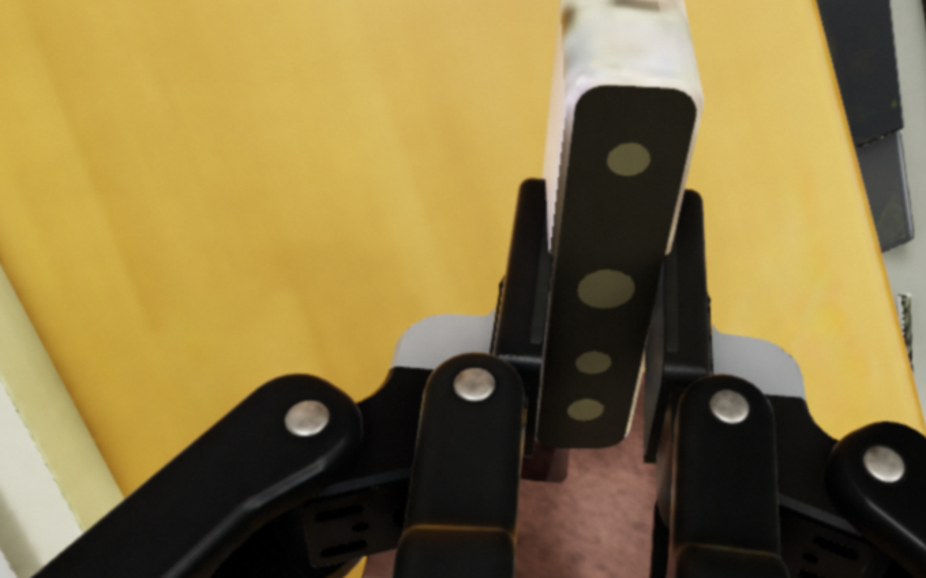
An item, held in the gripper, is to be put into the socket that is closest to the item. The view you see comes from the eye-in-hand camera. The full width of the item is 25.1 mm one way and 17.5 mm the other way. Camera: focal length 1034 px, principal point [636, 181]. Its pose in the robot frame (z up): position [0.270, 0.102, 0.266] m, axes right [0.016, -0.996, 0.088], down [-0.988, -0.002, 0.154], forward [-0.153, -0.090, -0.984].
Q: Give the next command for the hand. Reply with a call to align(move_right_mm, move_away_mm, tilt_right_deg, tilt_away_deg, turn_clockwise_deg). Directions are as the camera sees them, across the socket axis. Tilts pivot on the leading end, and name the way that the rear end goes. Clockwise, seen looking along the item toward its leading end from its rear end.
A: align(-7.5, 4.9, 5, 9, 7)
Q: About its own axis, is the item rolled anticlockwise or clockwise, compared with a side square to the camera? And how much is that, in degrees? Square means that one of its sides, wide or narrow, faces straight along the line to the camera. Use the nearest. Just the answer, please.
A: Anticlockwise, 10 deg
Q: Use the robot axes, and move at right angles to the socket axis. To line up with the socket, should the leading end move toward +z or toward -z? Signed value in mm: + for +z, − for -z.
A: -5.1
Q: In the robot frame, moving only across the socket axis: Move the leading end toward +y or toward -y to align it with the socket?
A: +y
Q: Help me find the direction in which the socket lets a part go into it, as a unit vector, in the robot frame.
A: [-0.88, 0.18, -0.44]
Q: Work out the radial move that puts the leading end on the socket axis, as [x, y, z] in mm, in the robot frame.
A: [3.8, 6.2, -5.1]
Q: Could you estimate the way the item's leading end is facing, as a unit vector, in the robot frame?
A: [-0.82, 0.07, -0.56]
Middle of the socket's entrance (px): [524, 424]
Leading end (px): [574, 392]
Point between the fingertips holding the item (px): [605, 225]
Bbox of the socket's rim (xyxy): [468, 369, 574, 486]
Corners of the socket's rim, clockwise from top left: [485, 369], [574, 384], [566, 486], [468, 470]
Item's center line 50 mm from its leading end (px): [605, 194]
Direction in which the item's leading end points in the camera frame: [-0.13, 0.73, 0.67]
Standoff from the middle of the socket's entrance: 16.9 mm
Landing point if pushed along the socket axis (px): [556, 453]
